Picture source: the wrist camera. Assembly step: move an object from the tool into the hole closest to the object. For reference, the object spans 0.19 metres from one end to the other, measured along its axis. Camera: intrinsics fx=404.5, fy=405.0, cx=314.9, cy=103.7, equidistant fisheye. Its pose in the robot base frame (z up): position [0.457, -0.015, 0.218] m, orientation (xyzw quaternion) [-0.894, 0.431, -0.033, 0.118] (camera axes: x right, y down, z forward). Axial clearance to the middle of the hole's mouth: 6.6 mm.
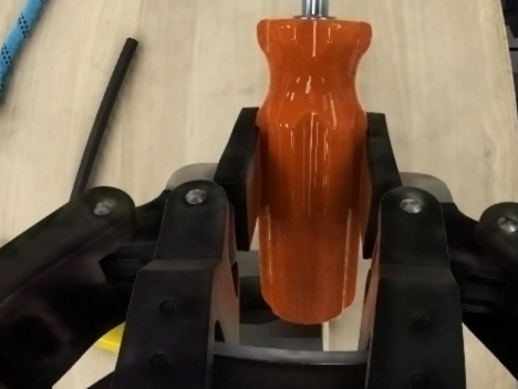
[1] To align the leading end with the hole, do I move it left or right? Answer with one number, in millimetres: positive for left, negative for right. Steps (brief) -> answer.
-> Leading end at (308, 300), hole at (253, 298)
Gap along the axis ≈ 6.6 mm
Pushed straight in, it lands at (309, 316)
Its miss has a component of 53.2 px right
Scale that way ≈ 2.95 px/mm
Offset = 53.2 / 2.95 = 18.0 mm
Answer: 18.0
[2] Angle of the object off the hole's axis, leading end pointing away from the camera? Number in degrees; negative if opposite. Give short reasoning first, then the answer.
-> If it were straight, the object would be seen about 53° from end-on
It's seen about 51° from end-on
Its tail end leans 53 - 51 = 2° towards the camera, so its leading end points away from the camera
Answer: 2
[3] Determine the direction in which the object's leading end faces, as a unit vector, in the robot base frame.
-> [-0.73, -0.54, -0.41]
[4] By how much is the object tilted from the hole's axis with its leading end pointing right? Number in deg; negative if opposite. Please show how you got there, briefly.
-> Leading end at (308, 300)
50 mm back along its center line: (311, 153)
If it were straight, that would be at (297, 152)
The difference has a component of 13.1 px right
At about 3.66 px/mm, that's 13.1 / 3.66 = 3.6 mm
Its tail end leans asin(3.6 / 50) = 4° that way, so its leading end points left
Answer: -4
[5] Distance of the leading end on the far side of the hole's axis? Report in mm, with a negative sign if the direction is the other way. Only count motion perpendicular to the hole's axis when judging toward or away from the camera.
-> -13.5
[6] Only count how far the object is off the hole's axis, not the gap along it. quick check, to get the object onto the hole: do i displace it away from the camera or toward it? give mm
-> away from the camera, 13.5 mm
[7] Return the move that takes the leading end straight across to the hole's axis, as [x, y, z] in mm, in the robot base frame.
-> [-10.1, 17.8, -9.4]
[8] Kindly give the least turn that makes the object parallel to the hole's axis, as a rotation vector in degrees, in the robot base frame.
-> [-2, 0, 4]
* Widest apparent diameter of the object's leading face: 83 px
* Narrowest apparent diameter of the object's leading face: 49 px
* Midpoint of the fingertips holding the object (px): (313, 138)
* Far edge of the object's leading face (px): (303, 277)
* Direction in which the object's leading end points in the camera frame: [-0.02, 0.98, 0.19]
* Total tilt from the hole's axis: 4°
